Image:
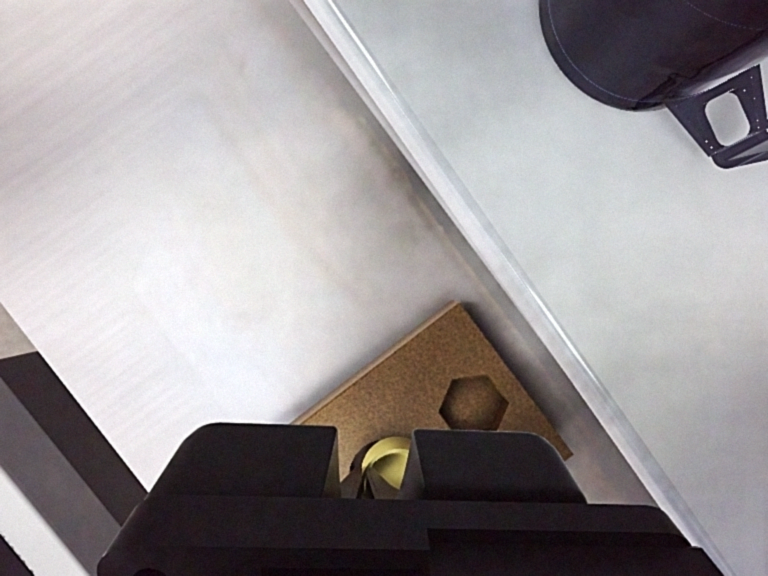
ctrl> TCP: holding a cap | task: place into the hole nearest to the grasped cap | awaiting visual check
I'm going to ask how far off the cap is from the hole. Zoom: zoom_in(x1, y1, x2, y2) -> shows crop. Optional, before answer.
zoom_in(300, 410, 460, 570)
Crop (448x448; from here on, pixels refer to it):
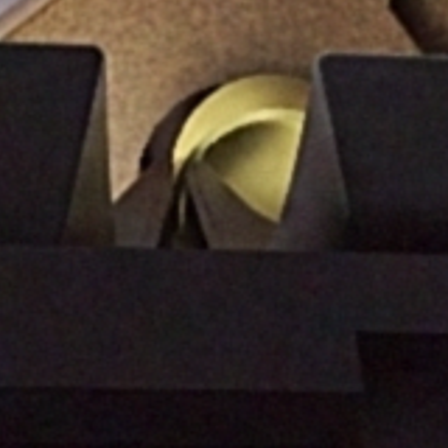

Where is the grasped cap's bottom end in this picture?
x=268, y=168

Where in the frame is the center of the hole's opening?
x=239, y=182

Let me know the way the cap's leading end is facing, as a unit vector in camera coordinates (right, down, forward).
[-0.03, 0.01, 1.00]

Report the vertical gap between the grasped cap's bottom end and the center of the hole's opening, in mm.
1.3

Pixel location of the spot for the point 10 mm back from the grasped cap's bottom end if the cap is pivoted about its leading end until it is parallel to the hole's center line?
x=273, y=206

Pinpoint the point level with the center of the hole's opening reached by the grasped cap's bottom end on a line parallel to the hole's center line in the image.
x=268, y=164

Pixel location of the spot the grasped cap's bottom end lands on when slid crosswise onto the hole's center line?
x=239, y=187

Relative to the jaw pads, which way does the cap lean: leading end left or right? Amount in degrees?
1.0 deg right

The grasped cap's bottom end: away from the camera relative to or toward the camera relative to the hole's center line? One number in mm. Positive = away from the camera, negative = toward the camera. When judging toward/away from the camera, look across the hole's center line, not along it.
-2.5

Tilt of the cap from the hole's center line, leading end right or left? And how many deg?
0.1 deg right

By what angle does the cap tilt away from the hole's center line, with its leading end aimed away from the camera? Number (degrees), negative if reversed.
2.4

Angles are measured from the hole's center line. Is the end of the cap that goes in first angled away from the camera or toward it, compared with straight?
away

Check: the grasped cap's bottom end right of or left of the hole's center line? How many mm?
5.0 mm right

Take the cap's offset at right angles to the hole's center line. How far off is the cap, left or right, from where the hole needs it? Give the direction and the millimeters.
5.0 mm right
